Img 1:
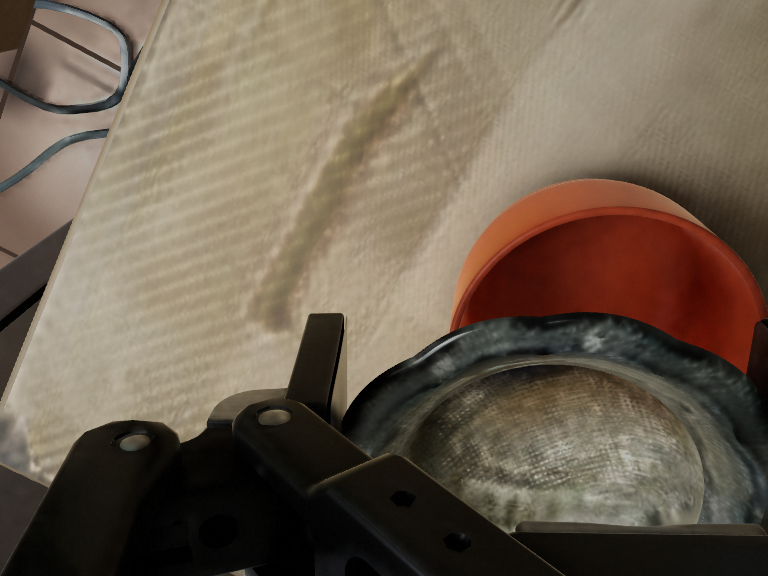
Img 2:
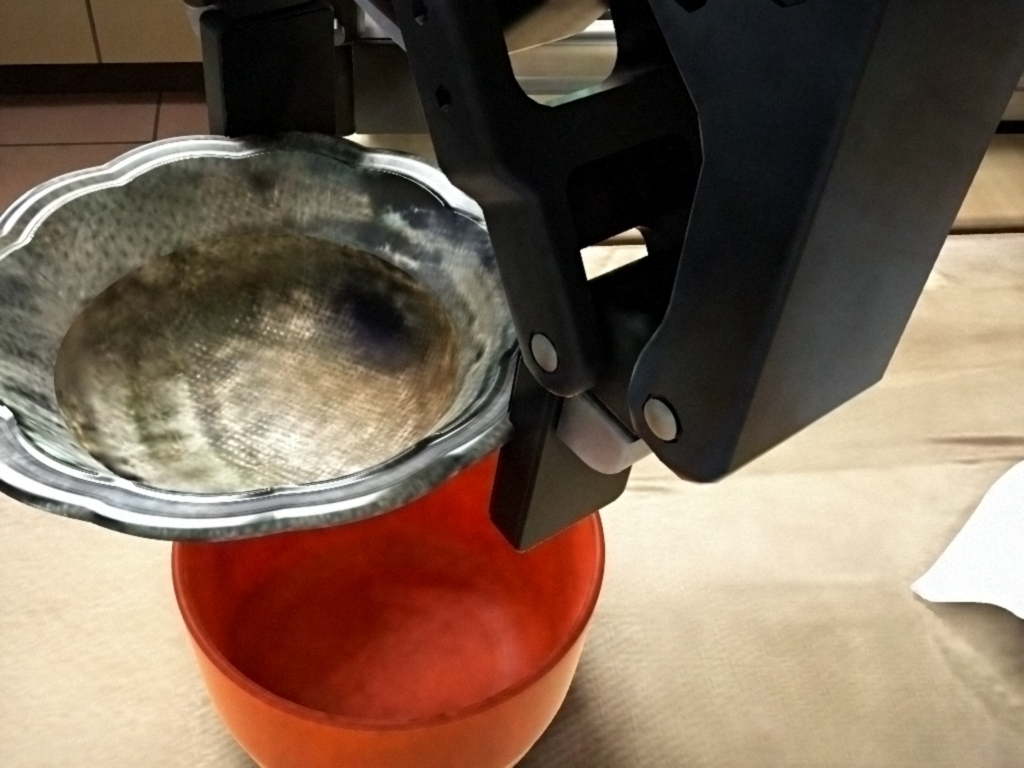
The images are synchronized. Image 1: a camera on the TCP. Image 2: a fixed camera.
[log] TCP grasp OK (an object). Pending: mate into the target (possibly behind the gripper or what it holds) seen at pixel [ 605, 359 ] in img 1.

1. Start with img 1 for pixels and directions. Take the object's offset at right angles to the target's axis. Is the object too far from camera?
Yes

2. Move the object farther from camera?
No

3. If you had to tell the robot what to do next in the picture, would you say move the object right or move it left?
I'd say move it right.

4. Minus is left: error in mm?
-19.4 mm

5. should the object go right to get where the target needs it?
yes
